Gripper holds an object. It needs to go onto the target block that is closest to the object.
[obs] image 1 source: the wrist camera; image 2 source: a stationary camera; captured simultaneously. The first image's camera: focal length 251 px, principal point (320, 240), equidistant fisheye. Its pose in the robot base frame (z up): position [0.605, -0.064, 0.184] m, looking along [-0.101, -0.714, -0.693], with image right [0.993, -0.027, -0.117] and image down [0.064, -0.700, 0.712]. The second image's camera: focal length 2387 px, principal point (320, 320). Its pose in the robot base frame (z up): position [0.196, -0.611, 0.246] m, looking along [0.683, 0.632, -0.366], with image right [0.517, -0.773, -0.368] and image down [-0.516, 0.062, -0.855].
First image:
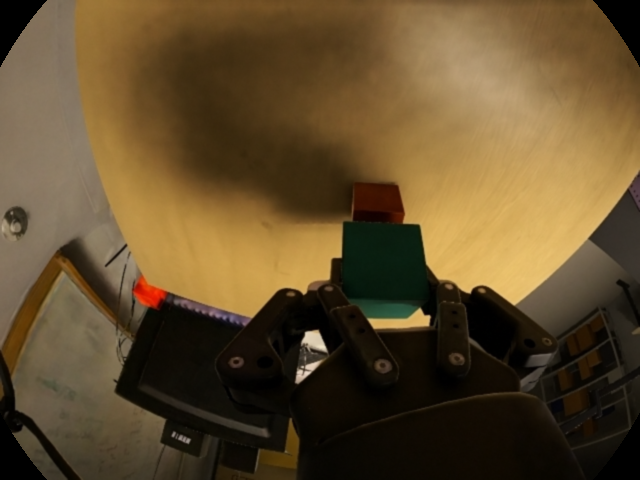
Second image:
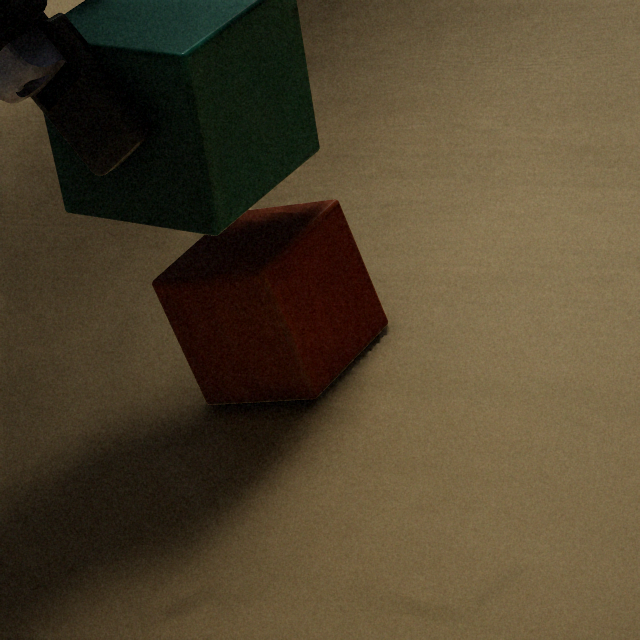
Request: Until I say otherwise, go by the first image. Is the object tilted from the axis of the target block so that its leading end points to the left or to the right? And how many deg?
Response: right, 0.7°
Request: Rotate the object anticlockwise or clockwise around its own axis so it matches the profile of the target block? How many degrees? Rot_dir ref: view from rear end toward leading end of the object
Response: clockwise, 0.2°
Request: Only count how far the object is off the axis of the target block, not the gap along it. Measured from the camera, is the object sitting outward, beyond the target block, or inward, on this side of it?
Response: Inward
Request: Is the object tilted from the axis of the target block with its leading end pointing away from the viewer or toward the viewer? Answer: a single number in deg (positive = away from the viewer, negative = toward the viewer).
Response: -14.3
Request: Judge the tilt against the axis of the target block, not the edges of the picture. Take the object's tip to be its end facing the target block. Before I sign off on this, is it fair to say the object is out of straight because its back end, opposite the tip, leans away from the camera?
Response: Yes
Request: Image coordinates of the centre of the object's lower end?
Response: (377, 241)
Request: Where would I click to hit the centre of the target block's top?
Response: (376, 230)
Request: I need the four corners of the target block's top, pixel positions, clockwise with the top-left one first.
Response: (353, 209), (406, 213), (396, 249), (350, 246)
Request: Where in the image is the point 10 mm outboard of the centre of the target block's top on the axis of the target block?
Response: (377, 239)
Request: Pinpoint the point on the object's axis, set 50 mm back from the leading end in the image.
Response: (379, 310)
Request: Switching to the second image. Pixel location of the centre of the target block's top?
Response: (243, 239)
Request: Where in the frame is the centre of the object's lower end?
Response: (194, 182)
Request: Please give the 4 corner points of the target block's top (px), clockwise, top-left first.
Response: (147, 282), (229, 210), (340, 196), (260, 271)
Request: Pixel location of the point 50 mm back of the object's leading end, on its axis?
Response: (159, 7)
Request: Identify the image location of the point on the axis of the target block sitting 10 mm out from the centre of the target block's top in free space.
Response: (229, 206)
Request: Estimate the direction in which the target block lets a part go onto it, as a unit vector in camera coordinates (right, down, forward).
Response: [0.37, 0.85, 0.37]
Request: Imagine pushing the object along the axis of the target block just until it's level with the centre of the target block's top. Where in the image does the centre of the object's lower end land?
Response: (221, 244)
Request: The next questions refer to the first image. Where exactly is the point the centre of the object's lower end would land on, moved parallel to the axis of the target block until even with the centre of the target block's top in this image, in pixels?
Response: (376, 223)
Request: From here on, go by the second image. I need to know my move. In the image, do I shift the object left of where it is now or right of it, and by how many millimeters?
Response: Right of it, 6 mm
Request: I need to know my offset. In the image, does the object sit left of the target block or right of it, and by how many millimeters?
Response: Left of it, 6 mm
